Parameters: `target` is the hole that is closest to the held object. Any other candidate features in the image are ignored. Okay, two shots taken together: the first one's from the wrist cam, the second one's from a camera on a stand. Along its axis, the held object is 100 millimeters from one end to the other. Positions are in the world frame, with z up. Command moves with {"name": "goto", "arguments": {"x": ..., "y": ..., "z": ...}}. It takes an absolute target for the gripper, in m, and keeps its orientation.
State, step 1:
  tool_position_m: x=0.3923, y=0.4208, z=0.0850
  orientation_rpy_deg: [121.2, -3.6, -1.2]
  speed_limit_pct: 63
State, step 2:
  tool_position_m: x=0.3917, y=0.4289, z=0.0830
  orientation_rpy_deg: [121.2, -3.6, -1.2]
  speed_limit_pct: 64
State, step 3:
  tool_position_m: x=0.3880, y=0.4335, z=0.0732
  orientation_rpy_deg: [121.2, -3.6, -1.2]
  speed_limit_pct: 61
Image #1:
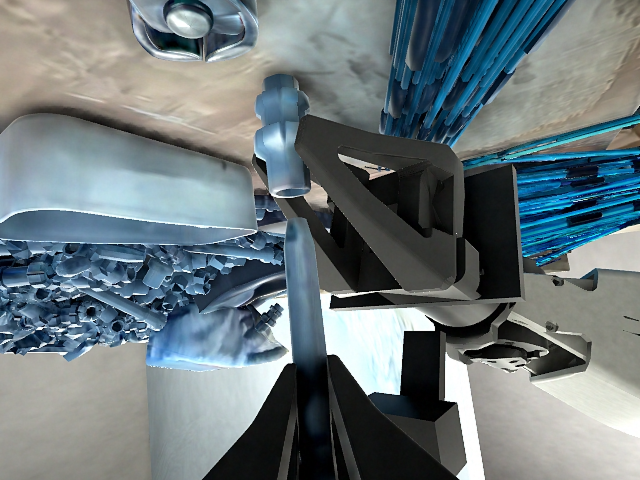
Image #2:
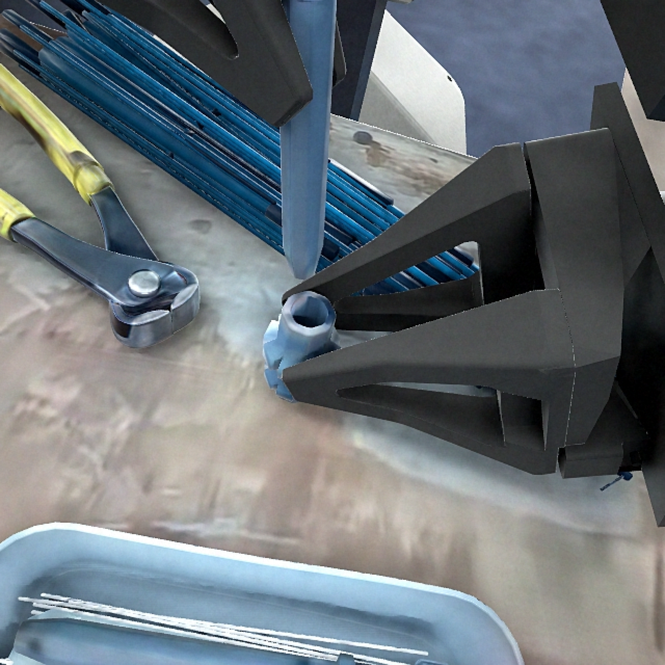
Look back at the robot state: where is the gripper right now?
x=0.3880, y=0.4335, z=0.0732
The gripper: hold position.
{"name": "goto", "arguments": {"x": 0.3880, "y": 0.4335, "z": 0.0732}}
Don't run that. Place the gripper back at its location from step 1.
{"name": "goto", "arguments": {"x": 0.3923, "y": 0.4208, "z": 0.0850}}
